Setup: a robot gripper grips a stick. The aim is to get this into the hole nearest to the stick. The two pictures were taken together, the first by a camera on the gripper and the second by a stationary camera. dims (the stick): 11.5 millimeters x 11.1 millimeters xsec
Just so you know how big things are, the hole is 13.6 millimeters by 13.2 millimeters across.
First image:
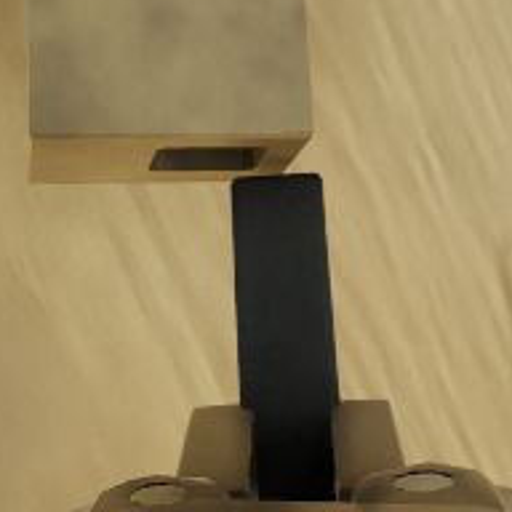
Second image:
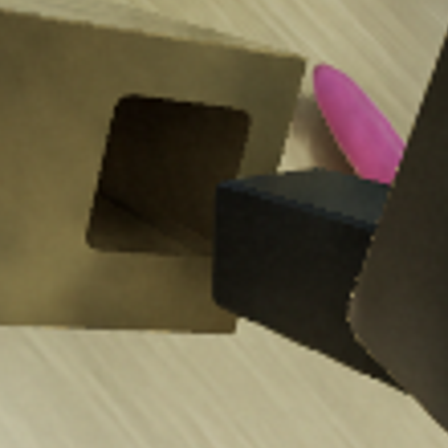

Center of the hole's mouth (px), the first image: (206, 159)
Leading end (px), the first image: (277, 185)
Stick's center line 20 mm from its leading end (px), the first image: (288, 352)
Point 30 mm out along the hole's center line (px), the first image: (217, 423)
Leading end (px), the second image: (263, 235)
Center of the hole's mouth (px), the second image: (168, 179)
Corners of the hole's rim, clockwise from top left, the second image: (116, 92), (254, 110), (216, 258), (82, 249)
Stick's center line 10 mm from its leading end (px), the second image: (335, 259)
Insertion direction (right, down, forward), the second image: [-0.37, -0.41, 0.83]
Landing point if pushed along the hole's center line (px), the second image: (247, 226)
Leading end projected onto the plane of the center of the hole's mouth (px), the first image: (276, 164)
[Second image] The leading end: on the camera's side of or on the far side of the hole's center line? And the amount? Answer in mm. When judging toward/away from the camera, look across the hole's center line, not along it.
10 mm to the far side
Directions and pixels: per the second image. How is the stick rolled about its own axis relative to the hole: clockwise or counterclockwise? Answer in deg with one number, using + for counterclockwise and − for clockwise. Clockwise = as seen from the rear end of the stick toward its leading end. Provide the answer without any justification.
12
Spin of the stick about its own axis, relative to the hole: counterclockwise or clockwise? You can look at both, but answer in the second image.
Counterclockwise
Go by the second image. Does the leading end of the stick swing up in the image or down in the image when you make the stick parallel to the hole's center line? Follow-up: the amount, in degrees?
5° up
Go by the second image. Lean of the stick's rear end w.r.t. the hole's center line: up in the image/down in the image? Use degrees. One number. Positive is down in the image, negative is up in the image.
-5
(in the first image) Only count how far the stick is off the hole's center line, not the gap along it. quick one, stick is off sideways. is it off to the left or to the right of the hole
to the right
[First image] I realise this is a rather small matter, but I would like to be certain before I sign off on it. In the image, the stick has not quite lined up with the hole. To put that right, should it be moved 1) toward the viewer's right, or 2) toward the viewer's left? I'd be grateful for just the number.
2
